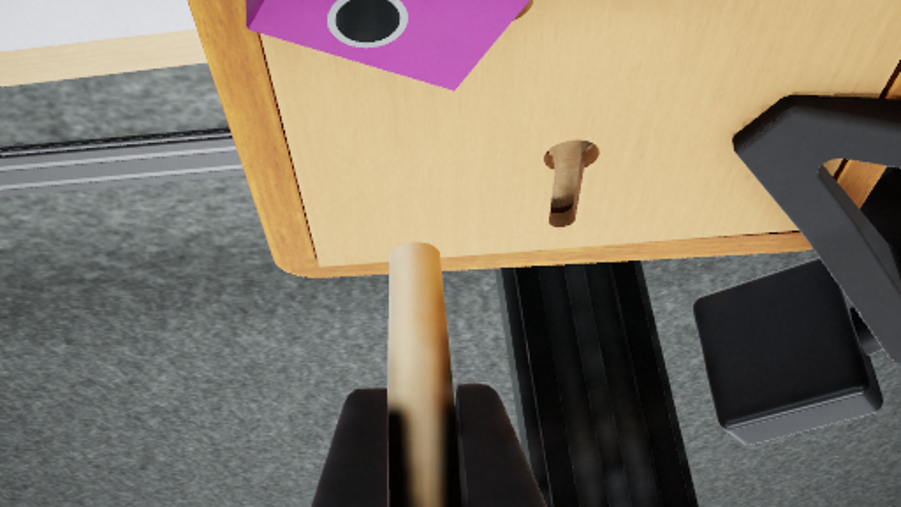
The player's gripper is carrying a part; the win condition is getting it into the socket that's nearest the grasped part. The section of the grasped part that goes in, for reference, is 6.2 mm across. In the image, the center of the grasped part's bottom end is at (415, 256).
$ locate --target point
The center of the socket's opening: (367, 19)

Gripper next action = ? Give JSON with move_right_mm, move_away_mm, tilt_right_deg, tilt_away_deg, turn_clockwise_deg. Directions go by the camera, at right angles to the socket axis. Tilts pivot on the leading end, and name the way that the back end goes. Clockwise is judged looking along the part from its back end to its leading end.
{"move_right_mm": -2.5, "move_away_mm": -5.8, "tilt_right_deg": 3, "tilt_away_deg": 4, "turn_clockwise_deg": 0}
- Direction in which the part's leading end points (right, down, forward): [-0.05, -0.81, 0.58]
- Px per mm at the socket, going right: 9.3
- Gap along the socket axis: 27 mm
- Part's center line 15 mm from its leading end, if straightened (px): (429, 395)
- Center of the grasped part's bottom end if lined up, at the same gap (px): (385, 227)
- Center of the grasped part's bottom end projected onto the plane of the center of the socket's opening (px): (394, 54)
